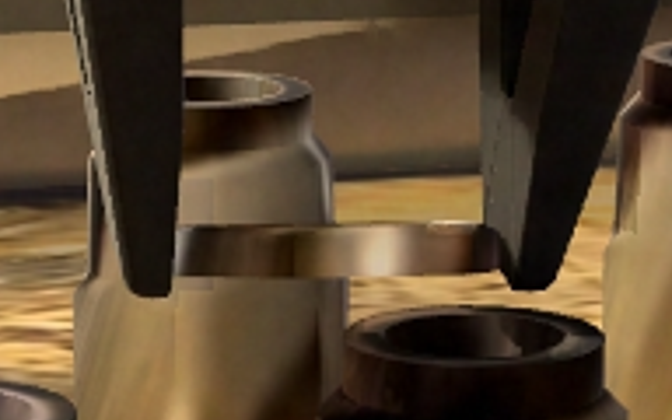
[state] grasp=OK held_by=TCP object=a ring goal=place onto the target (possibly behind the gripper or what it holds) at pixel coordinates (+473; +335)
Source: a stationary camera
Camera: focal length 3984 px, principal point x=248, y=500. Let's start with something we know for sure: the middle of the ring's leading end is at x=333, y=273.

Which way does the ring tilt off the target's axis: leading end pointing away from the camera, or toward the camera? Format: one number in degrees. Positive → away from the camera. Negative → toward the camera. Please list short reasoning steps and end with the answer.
If it were straight, the ring would be seen about 77° from end-on
It's seen about 89° from end-on
Its back end leans 89 - 77 = 12° away from the camera, so its leading end points toward the camera
Answer: -12
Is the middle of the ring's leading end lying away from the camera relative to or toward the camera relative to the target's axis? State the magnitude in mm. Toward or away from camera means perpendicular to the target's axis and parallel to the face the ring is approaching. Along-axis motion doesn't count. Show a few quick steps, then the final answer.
Leading end at x=333, y=273, target at x=473, y=335
Gap along the axis ≈ 4.1 mm
Pushed straight on, it lands at x=333, y=322
Its miss has a component of 11.6 px away from the camera
Scale that way ≈ 2.93 px/mm
Offset = 11.6 / 2.93 = 4.0 mm
Answer: away, 4.0 mm
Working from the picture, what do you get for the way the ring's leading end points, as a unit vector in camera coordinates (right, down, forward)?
[0.01, 1.00, 0.08]
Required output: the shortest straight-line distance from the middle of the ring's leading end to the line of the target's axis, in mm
12.0 mm
